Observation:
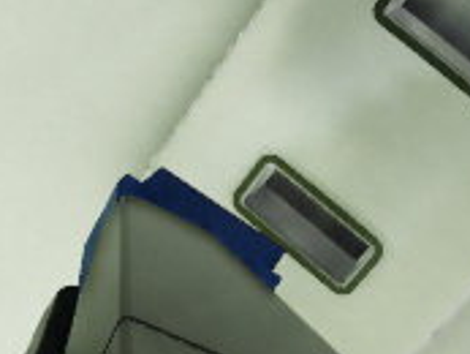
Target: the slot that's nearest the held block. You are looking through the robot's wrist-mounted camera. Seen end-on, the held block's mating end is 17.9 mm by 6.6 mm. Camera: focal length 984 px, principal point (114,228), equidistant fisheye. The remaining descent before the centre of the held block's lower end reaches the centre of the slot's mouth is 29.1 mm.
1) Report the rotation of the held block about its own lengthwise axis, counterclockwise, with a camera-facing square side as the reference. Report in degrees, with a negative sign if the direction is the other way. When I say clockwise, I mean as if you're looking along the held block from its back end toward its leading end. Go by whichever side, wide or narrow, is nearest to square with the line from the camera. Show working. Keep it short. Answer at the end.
Across its leading end, its midline runs from (149,187) to (273,270)
Square to the camera, that would run from (156,178) to (265,279)
So it's rolled about 10° counterclockwise
Answer: 10

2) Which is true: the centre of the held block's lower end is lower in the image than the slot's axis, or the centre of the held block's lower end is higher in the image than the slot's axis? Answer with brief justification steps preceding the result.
Leading end at (211,228), slot at (306,225)
Gap along the axis ≈ 29.1 mm
Pushed straight in, it lands at (279,171)
Its miss has a component of 50.3 px toward the top of the picture
Scale that way ≈ 6.55 px/mm
Offset = 50.3 / 6.55 = 7.7 mm
Answer: higher
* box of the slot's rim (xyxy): [241, 164, 372, 285]
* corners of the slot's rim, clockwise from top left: (270,164), (372,249), (342,285), (241,201)
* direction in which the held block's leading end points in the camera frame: [0.40, -0.34, 0.85]
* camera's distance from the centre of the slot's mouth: 14.6 cm
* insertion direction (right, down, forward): [0.43, -0.29, 0.86]
